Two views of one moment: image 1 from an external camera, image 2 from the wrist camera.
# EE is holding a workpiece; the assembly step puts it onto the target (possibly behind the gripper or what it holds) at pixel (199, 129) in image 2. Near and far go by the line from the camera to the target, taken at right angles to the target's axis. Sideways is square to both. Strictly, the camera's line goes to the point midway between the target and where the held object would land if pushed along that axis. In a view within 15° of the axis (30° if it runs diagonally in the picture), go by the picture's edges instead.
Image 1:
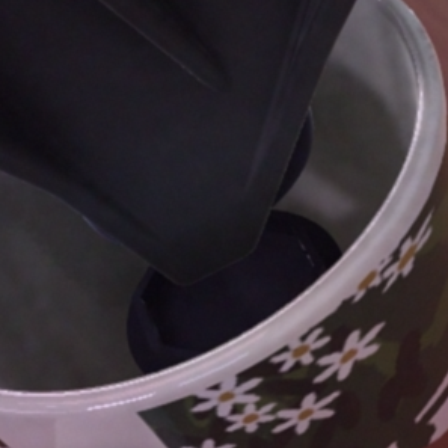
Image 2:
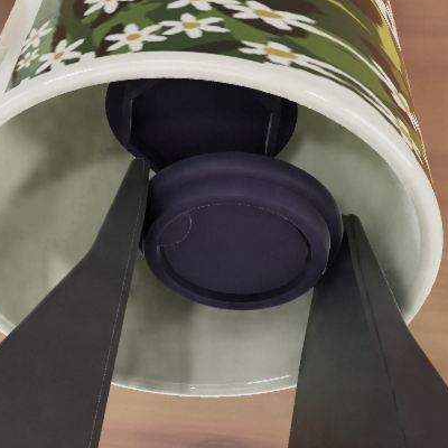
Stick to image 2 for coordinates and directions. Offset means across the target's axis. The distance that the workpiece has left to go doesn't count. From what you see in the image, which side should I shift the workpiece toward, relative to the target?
The left
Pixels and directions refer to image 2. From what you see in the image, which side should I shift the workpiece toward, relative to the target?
The left
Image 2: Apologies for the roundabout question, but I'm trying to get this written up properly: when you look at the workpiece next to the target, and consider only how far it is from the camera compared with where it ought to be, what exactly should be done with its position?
Move it closer to the camera
